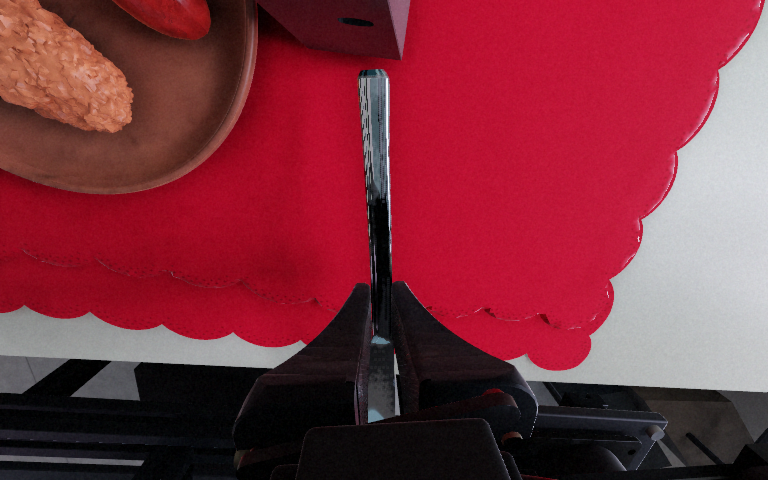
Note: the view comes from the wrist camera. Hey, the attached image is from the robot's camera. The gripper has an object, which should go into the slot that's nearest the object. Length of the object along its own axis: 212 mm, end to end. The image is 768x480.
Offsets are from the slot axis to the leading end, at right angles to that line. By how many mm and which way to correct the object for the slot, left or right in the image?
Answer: 6.9 mm left

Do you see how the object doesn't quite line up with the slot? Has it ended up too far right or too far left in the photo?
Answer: It's ended up too far right.

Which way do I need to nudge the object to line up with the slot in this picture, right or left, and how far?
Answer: Left, 6.9 mm

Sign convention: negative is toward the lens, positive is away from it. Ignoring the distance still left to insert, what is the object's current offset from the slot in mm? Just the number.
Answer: -2.3

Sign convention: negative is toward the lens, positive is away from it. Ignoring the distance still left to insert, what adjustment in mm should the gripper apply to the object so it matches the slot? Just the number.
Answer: 2.3

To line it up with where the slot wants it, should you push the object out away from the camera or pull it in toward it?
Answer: Push out

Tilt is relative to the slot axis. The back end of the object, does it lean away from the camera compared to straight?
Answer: Yes

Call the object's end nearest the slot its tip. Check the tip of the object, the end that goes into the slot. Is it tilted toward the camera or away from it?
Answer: Toward the camera

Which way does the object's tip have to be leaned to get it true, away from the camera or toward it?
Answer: Away

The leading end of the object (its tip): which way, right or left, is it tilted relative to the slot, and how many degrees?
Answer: Left, 9.7°

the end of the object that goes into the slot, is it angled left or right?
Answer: left

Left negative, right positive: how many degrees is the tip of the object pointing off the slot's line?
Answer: -9.7°
